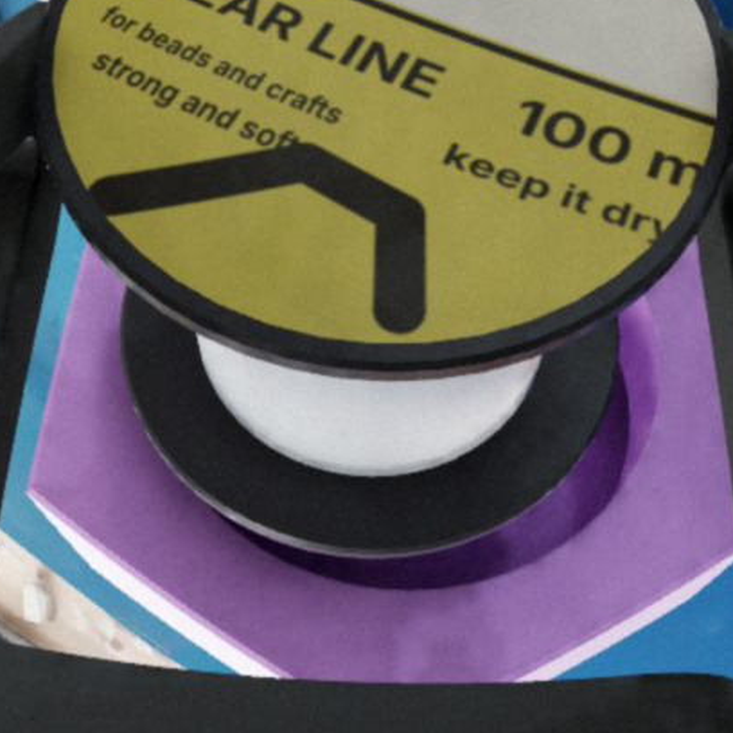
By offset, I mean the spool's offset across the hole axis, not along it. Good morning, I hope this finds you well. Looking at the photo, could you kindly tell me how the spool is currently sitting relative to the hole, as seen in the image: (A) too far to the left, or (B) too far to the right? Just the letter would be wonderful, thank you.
A
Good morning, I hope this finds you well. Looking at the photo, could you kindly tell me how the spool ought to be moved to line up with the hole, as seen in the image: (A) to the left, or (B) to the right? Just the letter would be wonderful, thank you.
B
